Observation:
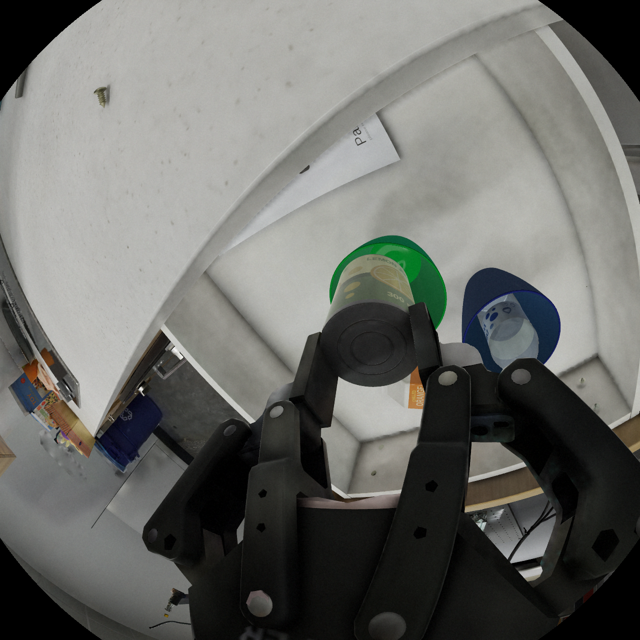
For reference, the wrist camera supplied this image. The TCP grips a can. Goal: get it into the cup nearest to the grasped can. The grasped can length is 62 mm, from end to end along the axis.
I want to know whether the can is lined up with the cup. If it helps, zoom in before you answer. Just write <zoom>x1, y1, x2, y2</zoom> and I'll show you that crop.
<zoom>190, 130, 470, 410</zoom>
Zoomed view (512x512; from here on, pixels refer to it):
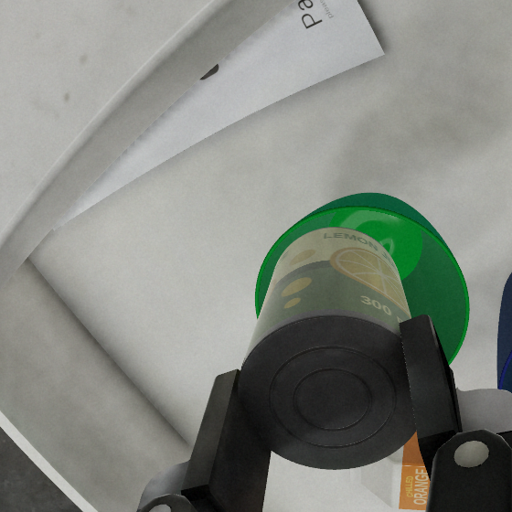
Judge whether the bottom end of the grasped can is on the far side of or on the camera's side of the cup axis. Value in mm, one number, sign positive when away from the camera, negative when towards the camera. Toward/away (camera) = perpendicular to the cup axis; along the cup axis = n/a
-11.0
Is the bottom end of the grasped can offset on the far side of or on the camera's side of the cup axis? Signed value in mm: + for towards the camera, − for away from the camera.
11.0
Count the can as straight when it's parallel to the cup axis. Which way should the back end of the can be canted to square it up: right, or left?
It should be canted left.
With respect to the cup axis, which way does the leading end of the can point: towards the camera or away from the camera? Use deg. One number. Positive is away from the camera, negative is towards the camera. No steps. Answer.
1
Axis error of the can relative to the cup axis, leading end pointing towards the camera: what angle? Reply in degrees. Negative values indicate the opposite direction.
-1
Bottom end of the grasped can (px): (336, 287)
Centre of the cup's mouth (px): (360, 313)
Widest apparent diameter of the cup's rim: 209 px
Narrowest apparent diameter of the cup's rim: 187 px
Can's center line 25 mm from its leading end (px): (335, 322)
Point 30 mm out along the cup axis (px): (350, 358)
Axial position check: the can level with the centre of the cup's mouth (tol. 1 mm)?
No
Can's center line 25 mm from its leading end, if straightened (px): (324, 322)
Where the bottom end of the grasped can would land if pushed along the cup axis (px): (339, 278)
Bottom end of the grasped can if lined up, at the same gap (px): (358, 323)
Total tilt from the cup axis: 7 deg
